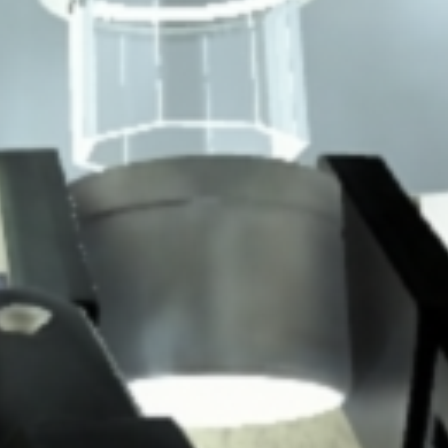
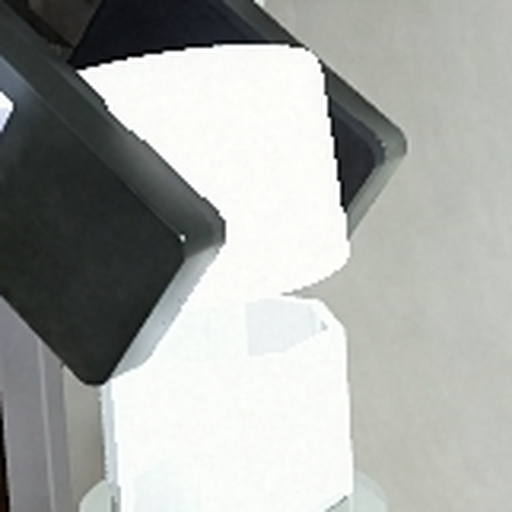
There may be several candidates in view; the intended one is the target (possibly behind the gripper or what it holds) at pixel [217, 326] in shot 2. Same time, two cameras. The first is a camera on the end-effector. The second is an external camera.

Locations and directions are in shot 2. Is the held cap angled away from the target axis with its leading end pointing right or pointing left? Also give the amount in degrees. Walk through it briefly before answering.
Leading end at [199, 271]
20 mm back along its center line: [174, 85]
If it were straight, that would be at [188, 85]
The difference has a component of 13.2 px left
At about 9.64 px/mm, that's 13.2 / 9.64 = 1.4 mm
Its rear end leans asin(1.4 / 20) = 4° that way, so its leading end points right
Final answer: right, 4°
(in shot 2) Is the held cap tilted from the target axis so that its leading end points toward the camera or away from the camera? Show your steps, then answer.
Leading end at [199, 271]
20 mm back along its center line: [174, 85]
If it were straight, that would be at [188, 85]
The difference has a component of 1.9 px away from the camera
At about 1.99 px/mm, that's 1.9 / 1.99 = 1.0 mm
Its rear end leans asin(1.0 / 20) = 3° that way, so its leading end points toward the camera
Final answer: toward
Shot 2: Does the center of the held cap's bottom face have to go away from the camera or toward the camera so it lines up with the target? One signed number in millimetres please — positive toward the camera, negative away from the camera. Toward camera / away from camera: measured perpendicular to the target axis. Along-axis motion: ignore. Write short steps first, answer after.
Shot 2: leading end at [199, 271], target at [217, 326]
Shot 1: leading end at [193, 201], target at [187, 154]
Let g be the gap along the axis, d the offset away from shot 2's camera, and s the offset to the right in shot 2
s ≈ -1.5 mm
In shot 2 it looks 5.8 mm out along the axis: 0.95 g + 0.31 d = 5.8
In shot 1 it looks 0.4 mm across the axis (right is positive): 0.92 d + 0.4 s = 0.4
Solving: g = 5.8 mm, d = 1.1 mm
Final answer: 1.1
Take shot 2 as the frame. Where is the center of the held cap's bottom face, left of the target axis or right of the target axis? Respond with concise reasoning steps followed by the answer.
Leading end at [199, 271], target at [217, 326]
Gap along the axis ≈ 5.7 mm
Pushed straight on, it lands at [202, 323]
Its miss has a component of 14.7 px left
Scale that way ≈ 9.51 px/mm
Offset = 14.7 / 9.51 = 1.5 mm
Final answer: left
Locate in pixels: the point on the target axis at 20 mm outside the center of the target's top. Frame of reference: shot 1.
[195, 336]
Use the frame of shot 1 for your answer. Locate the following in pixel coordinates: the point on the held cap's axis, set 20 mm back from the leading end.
[204, 387]
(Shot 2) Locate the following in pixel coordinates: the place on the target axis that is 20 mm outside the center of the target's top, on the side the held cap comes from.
[206, 141]
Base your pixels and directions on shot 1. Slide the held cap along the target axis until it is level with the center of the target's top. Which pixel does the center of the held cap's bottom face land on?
[190, 149]
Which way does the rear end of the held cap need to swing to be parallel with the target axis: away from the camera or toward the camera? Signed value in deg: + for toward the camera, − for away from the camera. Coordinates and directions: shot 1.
-5
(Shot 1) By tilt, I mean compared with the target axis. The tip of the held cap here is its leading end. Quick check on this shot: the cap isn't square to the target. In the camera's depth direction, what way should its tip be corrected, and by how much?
Toward the camera, 5°
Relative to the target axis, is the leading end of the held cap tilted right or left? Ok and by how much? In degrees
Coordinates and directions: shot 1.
left, 1°
